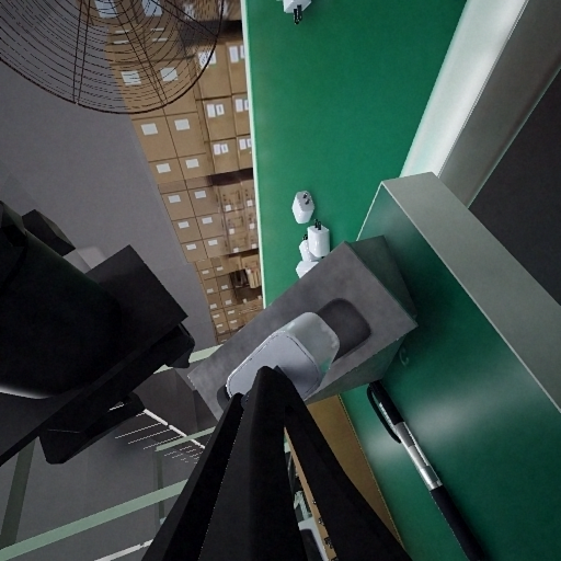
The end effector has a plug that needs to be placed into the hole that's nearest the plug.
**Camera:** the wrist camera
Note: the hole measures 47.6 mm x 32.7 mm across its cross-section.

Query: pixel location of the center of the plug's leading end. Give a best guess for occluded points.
(301, 349)

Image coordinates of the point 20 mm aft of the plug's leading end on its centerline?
(289, 361)

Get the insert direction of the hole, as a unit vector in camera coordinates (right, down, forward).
[0.34, -0.07, 0.94]

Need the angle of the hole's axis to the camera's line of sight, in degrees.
18°

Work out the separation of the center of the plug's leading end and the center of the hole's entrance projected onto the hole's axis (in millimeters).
25.7 mm

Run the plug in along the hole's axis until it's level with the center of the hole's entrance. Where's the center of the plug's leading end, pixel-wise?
(311, 336)

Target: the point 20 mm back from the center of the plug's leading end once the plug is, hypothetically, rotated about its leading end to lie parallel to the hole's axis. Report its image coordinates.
(289, 362)

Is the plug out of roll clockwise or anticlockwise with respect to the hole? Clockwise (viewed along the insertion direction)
anticlockwise

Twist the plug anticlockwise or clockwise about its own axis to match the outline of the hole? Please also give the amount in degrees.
clockwise, 5°

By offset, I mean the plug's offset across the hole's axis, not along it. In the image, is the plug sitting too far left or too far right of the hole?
Left

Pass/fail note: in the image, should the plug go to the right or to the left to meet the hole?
To the right

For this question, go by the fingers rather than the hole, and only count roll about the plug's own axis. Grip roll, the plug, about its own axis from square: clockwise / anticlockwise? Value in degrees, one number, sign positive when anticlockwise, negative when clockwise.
6

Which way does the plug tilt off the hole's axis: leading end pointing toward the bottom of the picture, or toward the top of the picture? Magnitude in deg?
0°

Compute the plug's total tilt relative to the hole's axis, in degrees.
1°
